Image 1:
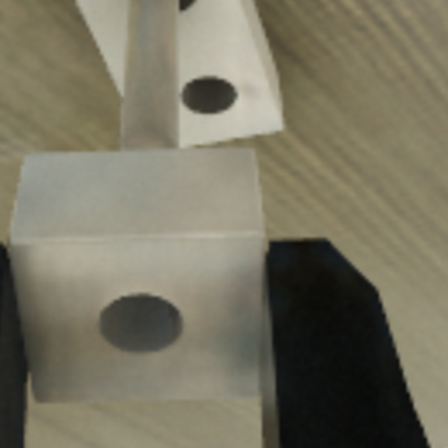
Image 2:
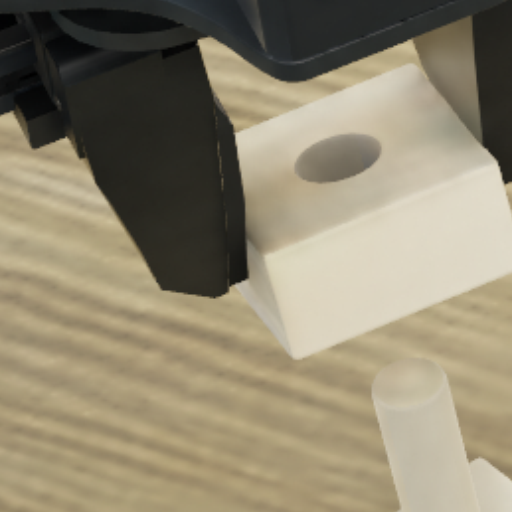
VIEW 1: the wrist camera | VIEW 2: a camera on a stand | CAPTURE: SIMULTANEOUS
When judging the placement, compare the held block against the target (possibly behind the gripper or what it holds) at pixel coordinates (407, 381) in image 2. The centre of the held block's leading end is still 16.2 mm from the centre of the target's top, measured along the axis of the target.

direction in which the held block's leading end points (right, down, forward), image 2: [0.22, 0.83, 0.51]
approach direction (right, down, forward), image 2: [0.17, 0.74, 0.66]
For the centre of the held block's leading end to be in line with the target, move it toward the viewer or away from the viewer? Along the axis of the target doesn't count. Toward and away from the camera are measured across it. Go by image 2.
toward
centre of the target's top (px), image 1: (149,149)
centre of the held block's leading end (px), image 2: (369,263)
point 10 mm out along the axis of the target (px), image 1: (147,206)
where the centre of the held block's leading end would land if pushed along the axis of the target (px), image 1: (147,132)
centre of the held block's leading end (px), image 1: (144,229)
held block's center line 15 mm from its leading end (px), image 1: (141,325)
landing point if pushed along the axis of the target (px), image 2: (394,361)
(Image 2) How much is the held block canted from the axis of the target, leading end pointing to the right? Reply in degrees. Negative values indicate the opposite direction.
1
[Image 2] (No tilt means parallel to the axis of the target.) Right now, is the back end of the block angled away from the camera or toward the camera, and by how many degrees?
Away from the camera, 11 degrees
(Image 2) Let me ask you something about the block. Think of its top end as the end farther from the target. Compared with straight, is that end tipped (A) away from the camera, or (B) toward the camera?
A
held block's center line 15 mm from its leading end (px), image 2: (338,157)
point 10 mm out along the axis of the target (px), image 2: (391,320)
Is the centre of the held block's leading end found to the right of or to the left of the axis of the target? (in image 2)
left
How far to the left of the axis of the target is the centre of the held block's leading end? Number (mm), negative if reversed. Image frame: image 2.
0.9
